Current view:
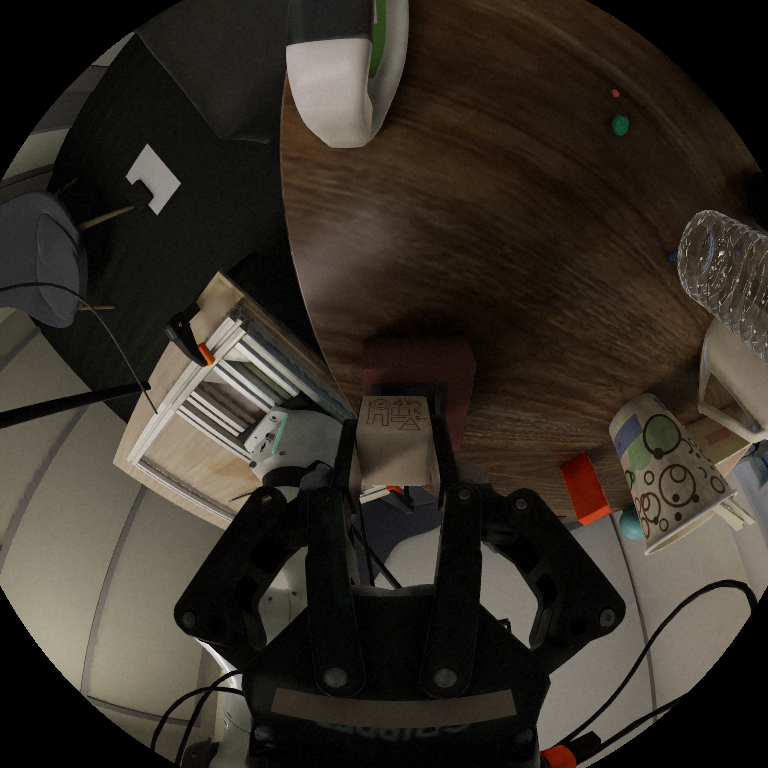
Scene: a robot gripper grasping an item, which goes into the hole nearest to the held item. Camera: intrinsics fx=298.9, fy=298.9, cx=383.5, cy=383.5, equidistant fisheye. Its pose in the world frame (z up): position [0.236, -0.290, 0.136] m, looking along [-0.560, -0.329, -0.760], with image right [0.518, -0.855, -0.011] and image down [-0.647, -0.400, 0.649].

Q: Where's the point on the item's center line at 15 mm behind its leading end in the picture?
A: (394, 439)
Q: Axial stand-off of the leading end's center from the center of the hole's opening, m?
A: 0.0100 m
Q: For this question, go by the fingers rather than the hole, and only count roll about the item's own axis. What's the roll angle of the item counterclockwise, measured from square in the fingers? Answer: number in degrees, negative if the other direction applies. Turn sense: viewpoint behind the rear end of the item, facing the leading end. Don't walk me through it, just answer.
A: -2
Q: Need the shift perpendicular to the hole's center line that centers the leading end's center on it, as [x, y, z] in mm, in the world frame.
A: [2.8, -8.1, 0.0]
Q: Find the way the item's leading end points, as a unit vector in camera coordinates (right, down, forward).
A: [0.03, -0.44, 0.90]
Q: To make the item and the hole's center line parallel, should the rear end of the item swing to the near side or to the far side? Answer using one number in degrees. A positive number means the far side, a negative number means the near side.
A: 15
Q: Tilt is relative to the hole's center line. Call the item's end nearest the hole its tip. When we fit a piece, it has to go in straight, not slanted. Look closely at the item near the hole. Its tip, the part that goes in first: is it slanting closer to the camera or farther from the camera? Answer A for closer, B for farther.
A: B
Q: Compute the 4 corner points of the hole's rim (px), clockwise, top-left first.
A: (377, 388), (442, 385), (437, 428), (381, 430)
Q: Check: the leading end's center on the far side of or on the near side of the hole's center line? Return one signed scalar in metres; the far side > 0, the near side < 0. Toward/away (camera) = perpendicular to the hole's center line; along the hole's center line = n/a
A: -0.0024
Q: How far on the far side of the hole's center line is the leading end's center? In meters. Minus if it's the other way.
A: -0.0024
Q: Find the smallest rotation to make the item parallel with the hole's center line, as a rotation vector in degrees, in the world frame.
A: [8, -12, 0]
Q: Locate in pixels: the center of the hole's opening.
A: (410, 409)
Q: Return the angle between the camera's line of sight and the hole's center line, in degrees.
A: 46°
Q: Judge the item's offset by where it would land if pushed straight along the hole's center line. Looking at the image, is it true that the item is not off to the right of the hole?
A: Yes
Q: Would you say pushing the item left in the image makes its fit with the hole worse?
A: Yes
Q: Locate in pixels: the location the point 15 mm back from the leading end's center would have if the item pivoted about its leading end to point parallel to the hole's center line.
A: (394, 445)
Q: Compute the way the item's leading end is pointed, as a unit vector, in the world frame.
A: [-0.21, -0.14, -0.97]
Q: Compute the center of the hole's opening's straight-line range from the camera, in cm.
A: 15.8 cm
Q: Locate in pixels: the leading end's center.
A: (394, 421)
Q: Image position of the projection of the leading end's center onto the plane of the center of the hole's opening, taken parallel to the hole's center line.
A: (394, 407)
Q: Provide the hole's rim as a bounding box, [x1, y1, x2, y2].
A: [377, 385, 442, 430]
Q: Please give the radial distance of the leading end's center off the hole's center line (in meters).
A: 0.0085 m
